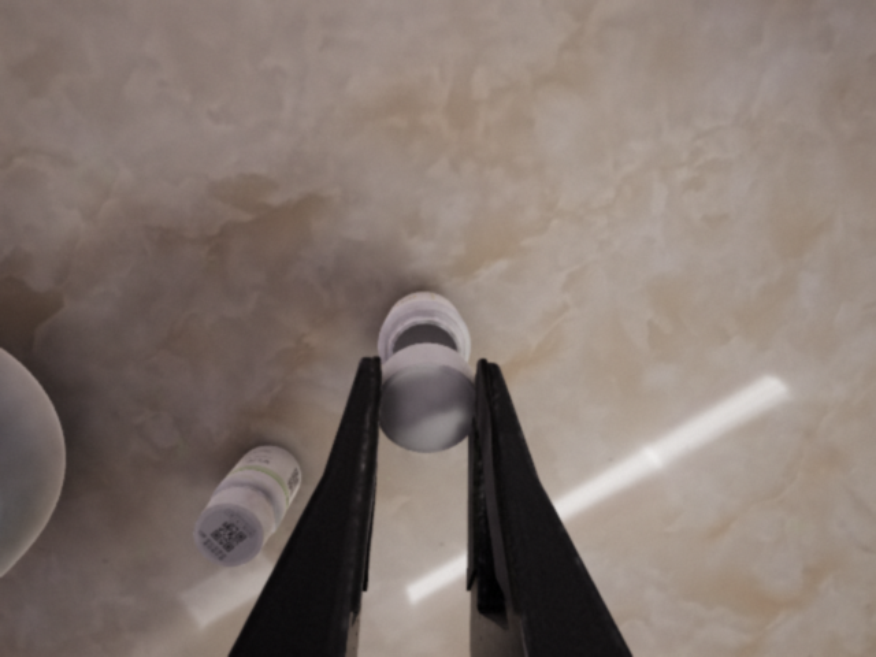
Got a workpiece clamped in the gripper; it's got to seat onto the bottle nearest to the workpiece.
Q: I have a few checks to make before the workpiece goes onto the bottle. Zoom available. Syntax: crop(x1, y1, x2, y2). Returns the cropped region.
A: crop(330, 290, 530, 490)
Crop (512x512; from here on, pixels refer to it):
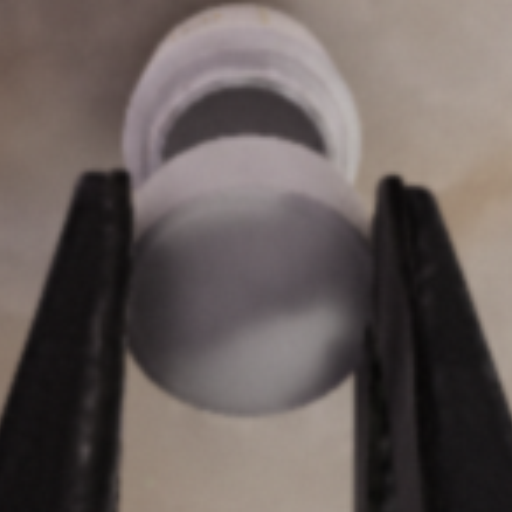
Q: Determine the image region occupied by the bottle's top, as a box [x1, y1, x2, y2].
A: [148, 75, 337, 260]
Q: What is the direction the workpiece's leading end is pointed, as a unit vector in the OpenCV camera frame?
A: [-0.05, -0.37, 0.93]
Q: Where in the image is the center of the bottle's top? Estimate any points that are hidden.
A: (244, 170)
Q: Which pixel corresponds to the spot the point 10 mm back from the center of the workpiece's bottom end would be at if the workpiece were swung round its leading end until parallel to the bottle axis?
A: (248, 275)
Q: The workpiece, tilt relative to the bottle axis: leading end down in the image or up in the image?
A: up
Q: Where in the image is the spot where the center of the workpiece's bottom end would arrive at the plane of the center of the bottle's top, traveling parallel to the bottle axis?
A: (245, 210)
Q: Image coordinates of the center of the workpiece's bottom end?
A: (247, 249)
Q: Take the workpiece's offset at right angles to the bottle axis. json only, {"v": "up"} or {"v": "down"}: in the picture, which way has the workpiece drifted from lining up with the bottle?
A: {"v": "down"}
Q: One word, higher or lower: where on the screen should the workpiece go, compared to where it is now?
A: higher
